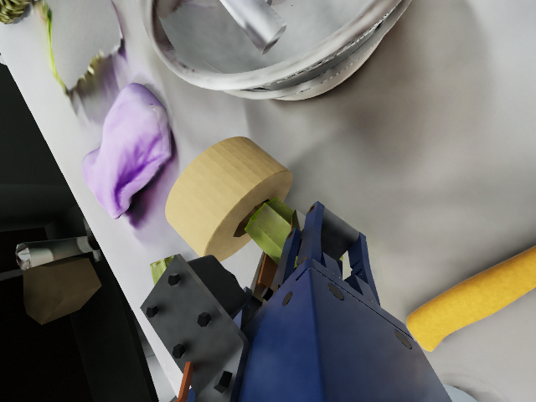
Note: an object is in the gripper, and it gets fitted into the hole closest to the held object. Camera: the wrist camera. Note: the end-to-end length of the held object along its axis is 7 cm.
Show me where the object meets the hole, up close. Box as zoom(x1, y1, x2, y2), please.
zoom(210, 170, 310, 270)
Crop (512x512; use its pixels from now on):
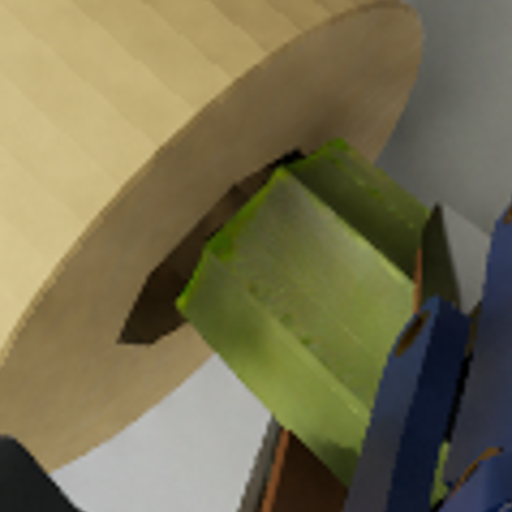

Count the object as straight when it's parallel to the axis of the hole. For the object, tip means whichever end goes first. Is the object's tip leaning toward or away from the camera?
It's leaning away from the camera.

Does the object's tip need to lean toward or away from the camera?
It needs to lean toward the camera.

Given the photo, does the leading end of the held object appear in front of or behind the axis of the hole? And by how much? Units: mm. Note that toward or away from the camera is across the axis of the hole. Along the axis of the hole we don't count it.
Hard to tell from this view: somewhere between 1.0 mm in front and 10.0 mm behind. A closer look or another angle would help.

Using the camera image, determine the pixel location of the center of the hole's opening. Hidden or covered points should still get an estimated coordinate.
(219, 254)

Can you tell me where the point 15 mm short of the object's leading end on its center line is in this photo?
(328, 290)

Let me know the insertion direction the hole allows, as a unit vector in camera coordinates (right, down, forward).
[-0.72, -0.63, 0.28]

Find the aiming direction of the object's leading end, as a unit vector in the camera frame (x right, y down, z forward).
[-0.70, -0.64, 0.32]

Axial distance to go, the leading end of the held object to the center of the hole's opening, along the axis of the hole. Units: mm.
1.6 mm

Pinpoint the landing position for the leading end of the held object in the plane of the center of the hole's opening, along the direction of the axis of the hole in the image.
(256, 221)
